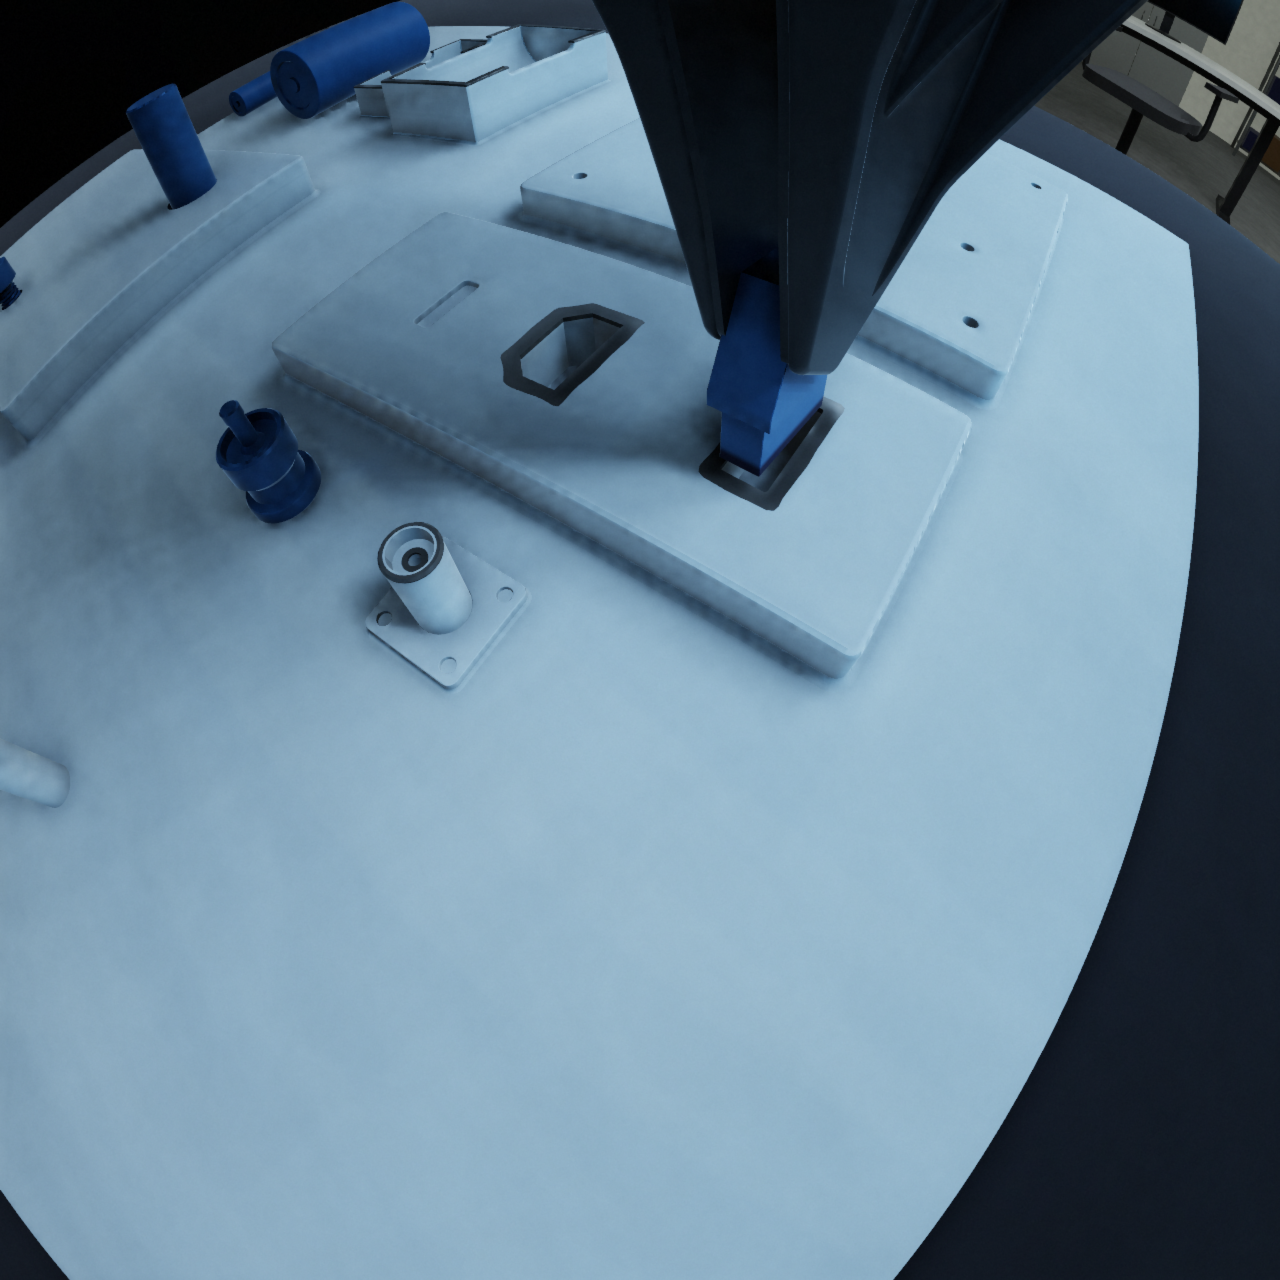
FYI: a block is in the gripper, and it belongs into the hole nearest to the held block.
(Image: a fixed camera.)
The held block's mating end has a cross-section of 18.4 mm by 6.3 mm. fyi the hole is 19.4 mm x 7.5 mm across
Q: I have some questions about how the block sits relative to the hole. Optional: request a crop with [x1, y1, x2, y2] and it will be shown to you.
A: [640, 280, 870, 510]
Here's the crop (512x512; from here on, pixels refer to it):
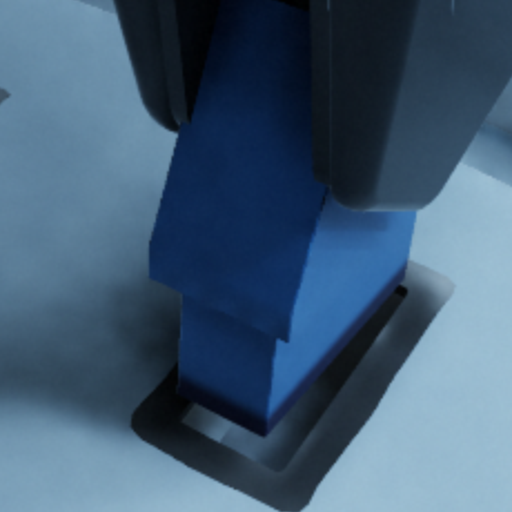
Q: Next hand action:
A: Swing the block's top 4° to the right and 4° toward the viewer, pivoting on its bottom. Twist it 3° anticlockwise, as seen from its top. Then guide it straight in.
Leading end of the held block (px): (296, 332)
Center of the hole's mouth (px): (299, 350)
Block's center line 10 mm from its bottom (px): (311, 212)
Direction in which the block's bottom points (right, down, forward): [0.06, 0.47, 0.88]
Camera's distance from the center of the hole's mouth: 9.7 cm
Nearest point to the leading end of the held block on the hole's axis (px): (303, 335)
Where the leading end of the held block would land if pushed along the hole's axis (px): (293, 347)
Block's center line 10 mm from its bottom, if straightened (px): (321, 220)
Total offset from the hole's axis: 0.5 mm
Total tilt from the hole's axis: 5°
